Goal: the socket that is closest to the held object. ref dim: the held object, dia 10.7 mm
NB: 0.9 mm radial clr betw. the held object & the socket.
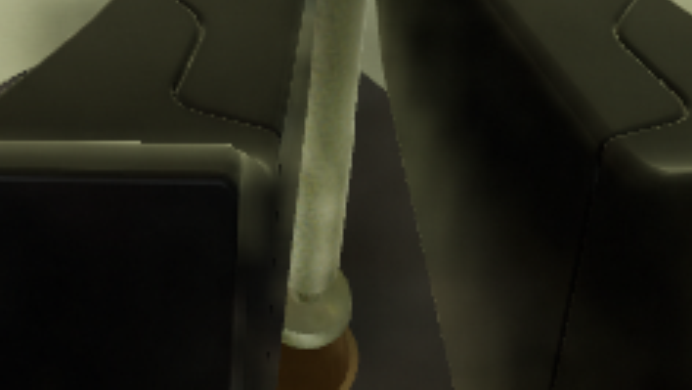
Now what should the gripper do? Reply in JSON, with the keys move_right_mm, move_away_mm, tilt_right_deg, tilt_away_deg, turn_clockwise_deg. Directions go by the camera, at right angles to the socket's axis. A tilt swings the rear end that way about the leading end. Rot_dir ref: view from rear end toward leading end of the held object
{"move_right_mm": -1.3, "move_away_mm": -4.3, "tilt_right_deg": -5, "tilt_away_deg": 3, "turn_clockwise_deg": 0}
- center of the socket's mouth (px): (293,356)
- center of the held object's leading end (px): (303,314)
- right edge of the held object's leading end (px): (348,315)
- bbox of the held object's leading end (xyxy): [258, 274, 348, 356]
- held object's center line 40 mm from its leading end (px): (328,56)
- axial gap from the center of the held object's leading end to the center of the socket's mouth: 1.2 mm
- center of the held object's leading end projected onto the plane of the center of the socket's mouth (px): (303,321)
